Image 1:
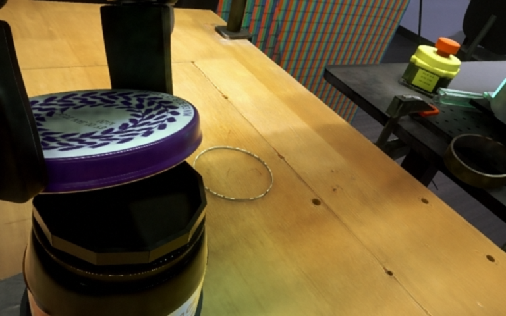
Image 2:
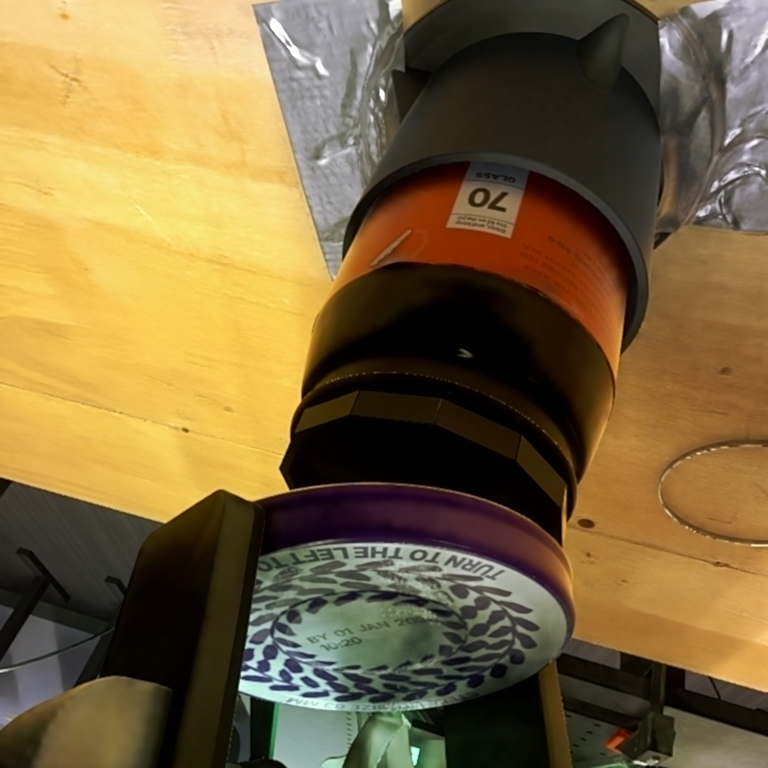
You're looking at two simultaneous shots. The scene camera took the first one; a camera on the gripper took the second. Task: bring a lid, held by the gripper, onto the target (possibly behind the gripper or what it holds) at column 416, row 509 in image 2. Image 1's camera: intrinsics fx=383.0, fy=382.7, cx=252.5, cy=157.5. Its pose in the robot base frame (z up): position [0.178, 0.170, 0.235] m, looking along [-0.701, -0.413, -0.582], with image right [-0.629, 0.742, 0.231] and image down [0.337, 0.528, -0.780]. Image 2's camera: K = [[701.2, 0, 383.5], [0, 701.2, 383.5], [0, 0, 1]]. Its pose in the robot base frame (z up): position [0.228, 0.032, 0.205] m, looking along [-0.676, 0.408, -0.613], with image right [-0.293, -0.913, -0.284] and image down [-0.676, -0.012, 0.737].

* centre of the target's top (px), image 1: (126, 188)
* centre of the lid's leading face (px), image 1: (92, 140)
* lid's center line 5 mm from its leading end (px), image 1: (89, 125)
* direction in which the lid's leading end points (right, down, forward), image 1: [-0.02, 0.91, 0.40]
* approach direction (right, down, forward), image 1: [-0.23, 0.78, 0.58]
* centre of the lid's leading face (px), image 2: (369, 596)
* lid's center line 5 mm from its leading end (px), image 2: (369, 624)
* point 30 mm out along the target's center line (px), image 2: (373, 653)
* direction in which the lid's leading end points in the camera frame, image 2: [-0.01, -0.73, 0.68]
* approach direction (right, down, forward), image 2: [0.28, -0.74, 0.61]
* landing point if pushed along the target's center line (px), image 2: (408, 475)
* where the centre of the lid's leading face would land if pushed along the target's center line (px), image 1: (93, 198)
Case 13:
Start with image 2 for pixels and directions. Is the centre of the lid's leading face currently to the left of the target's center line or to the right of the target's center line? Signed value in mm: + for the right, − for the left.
-3.5
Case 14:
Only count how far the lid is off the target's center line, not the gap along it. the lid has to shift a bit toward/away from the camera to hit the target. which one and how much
away, 11.6 mm
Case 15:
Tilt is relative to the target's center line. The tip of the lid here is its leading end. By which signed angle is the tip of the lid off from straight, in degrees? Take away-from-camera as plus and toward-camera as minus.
+5°
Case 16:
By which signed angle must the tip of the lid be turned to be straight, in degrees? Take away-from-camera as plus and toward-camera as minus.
-5°
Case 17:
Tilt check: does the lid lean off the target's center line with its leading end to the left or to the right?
left
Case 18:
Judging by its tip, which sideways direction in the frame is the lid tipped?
Left
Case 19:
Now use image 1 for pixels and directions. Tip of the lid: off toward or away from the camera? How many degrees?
Toward, 16°
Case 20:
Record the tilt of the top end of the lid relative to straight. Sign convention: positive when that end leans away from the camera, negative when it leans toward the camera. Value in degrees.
16°
